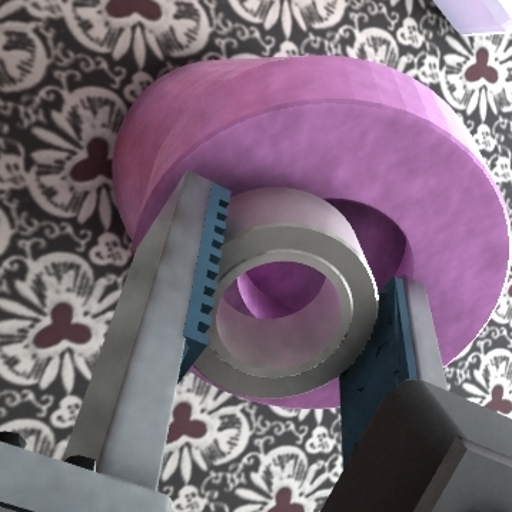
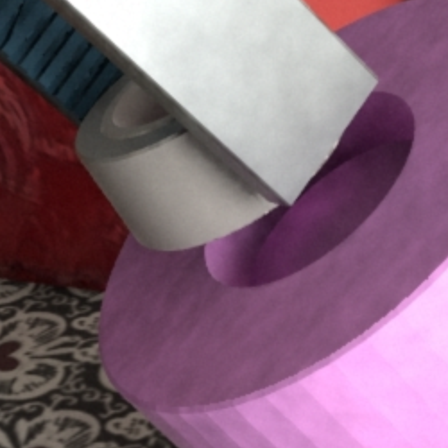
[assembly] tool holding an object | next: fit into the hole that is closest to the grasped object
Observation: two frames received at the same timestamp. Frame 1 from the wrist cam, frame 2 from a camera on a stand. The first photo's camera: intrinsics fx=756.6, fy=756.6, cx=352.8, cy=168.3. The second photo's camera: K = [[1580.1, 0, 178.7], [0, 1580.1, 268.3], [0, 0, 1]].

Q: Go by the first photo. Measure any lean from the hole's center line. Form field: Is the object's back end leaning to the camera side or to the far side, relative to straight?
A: The back end leans 8° to the camera side.
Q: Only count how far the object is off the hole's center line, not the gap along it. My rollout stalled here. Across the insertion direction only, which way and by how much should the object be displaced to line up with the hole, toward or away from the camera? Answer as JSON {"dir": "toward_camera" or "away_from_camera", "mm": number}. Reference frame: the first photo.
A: {"dir": "away_from_camera", "mm": 5}
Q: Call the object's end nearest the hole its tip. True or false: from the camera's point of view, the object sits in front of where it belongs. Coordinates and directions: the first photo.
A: True
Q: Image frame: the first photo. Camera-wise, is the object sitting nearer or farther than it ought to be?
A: nearer
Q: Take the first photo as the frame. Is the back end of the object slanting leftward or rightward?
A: It slants rightward.
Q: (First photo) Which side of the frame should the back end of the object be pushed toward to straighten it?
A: Left
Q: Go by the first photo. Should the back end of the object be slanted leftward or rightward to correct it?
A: It should be slanted leftward.
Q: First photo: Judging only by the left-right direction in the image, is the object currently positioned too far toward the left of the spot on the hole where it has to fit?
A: Yes
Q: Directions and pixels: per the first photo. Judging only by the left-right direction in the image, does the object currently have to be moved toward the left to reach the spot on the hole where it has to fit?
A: No
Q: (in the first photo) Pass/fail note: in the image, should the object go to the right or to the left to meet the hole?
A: To the right
